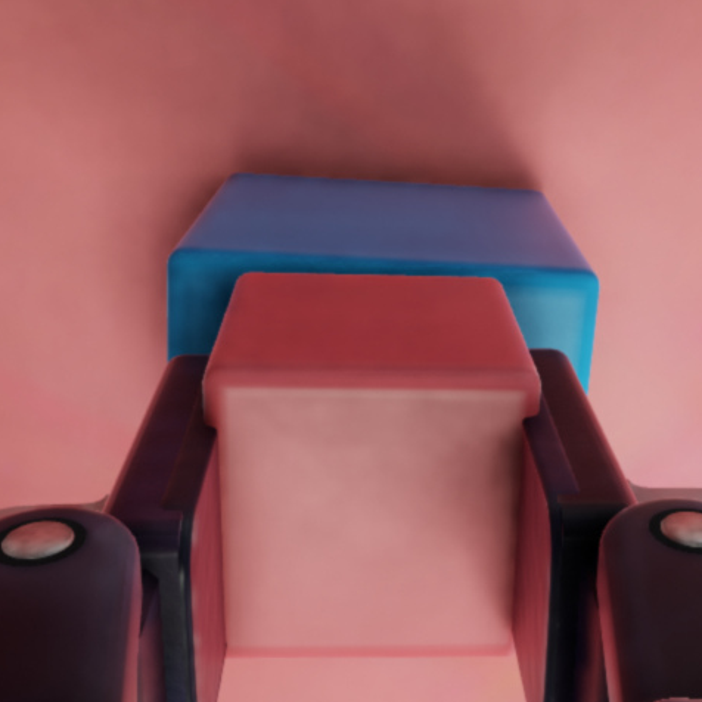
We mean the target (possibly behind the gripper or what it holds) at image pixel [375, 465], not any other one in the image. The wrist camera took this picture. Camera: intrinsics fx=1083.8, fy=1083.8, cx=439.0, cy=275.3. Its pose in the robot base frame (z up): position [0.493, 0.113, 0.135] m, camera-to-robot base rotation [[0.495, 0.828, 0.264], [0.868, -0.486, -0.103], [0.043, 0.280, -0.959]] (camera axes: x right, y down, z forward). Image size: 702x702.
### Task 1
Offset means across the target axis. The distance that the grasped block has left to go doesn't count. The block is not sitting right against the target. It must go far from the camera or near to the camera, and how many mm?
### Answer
Far from the camera, by 10 mm.
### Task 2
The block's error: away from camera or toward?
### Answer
Toward the camera.
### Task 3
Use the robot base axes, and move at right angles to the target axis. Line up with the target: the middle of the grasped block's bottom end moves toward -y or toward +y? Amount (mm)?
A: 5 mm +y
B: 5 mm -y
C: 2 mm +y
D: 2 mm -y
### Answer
B
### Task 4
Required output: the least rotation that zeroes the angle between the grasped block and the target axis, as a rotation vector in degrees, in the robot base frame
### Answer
[1, -2, 0]
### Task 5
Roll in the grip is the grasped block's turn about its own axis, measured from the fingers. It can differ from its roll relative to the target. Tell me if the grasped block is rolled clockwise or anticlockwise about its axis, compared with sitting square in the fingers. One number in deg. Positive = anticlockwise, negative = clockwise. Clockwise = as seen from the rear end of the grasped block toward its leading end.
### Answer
-1
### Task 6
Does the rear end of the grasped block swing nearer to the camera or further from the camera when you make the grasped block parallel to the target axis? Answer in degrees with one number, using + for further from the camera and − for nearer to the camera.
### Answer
-1
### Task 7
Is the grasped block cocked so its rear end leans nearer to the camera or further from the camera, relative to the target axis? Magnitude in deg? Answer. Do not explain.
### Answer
1° further
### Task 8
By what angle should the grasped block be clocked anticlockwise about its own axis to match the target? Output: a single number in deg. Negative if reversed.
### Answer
-1
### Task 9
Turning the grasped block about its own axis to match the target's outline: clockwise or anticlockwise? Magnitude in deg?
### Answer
1° clockwise
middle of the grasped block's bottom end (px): [367, 393]
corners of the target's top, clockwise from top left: [164, 252], [603, 276], [560, 652], [165, 639]
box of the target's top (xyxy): [164, 252, 603, 652]
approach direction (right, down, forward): [-0.04, -0.28, 0.96]
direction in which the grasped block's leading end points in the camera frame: [-0.07, -0.30, 0.95]
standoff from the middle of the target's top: 3 mm
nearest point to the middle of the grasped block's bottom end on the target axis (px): [375, 475]
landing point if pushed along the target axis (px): [368, 384]
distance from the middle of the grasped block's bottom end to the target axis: 10 mm
